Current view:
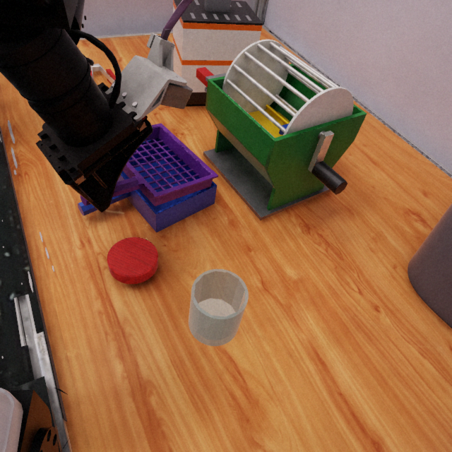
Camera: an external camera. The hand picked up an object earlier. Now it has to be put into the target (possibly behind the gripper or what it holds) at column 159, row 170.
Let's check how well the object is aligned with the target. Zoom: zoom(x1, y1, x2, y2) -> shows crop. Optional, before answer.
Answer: zoom(40, 70, 250, 280)
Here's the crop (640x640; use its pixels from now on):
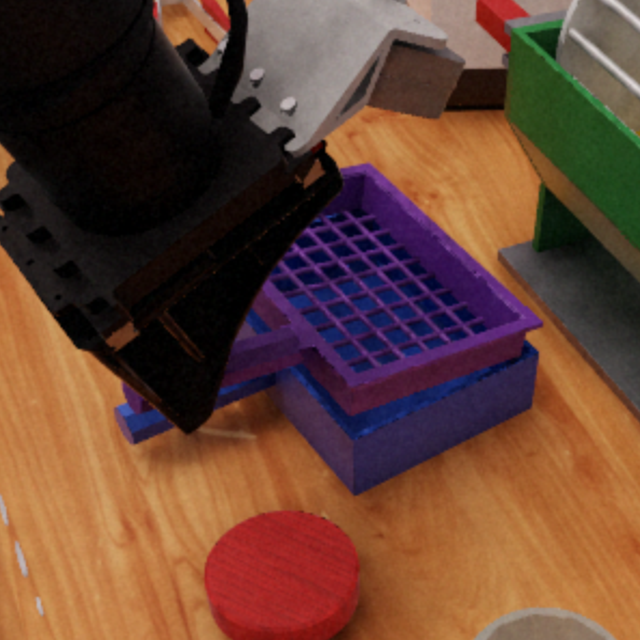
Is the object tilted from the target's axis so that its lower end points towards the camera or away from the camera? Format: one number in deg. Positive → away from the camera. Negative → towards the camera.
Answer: -3
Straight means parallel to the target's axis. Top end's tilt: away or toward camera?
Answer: away
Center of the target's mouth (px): (364, 306)
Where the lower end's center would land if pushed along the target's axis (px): (357, 314)
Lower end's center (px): (356, 299)
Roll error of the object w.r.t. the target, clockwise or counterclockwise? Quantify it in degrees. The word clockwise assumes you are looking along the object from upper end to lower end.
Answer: 0°
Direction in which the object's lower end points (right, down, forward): [-0.24, 0.69, 0.68]
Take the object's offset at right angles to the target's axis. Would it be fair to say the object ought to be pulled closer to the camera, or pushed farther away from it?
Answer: pushed
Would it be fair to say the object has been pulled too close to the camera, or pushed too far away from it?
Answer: pulled
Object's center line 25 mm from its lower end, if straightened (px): (355, 257)
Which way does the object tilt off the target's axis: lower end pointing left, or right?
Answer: Left
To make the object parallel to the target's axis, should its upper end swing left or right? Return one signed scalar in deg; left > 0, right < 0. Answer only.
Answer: 7
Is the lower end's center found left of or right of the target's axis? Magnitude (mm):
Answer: Left, 3 mm
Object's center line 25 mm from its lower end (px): (362, 255)
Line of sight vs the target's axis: 50°
